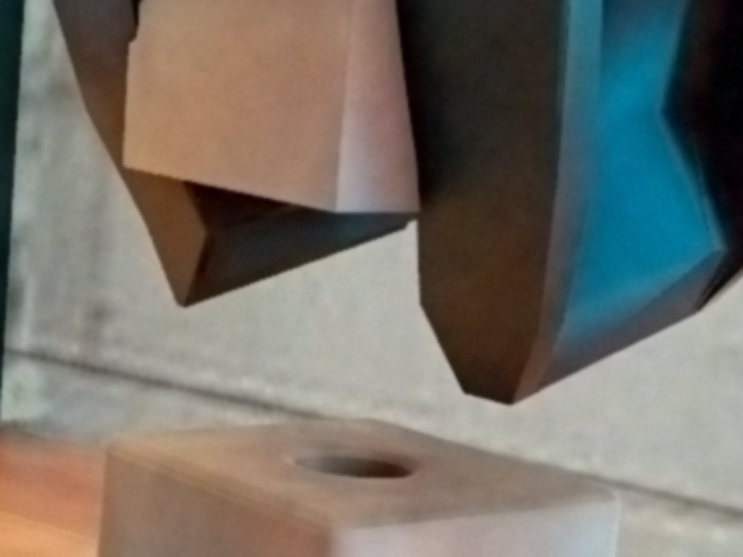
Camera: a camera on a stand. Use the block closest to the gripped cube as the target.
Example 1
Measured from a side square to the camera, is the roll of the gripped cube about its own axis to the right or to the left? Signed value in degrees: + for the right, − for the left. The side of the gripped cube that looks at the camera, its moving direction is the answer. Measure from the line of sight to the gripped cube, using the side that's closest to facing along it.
36
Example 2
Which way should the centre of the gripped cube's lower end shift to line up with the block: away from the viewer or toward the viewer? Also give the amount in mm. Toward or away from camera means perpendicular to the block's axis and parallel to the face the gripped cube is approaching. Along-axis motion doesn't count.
away, 0.2 mm
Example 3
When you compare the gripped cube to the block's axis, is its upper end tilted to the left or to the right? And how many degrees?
left, 1 deg
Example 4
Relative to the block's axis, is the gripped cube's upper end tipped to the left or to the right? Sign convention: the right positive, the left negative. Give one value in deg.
-1
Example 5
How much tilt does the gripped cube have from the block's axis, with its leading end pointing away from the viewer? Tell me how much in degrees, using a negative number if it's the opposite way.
1
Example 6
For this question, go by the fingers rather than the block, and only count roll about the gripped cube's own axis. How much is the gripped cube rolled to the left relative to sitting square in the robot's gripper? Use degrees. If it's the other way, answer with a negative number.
6
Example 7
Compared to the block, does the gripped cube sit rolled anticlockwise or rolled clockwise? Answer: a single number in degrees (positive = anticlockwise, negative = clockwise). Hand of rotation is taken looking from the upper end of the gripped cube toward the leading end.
-6
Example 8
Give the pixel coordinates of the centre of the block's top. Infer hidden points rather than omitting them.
(358, 460)
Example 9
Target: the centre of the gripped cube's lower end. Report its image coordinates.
(382, 189)
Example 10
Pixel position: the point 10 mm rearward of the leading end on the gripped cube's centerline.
(393, 52)
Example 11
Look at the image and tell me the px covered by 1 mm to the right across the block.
13.0
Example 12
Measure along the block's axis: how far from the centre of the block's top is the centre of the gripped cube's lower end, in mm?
20.9 mm
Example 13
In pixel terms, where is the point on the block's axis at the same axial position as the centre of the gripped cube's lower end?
(383, 189)
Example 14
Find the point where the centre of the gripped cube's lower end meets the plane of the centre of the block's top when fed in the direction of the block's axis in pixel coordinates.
(356, 460)
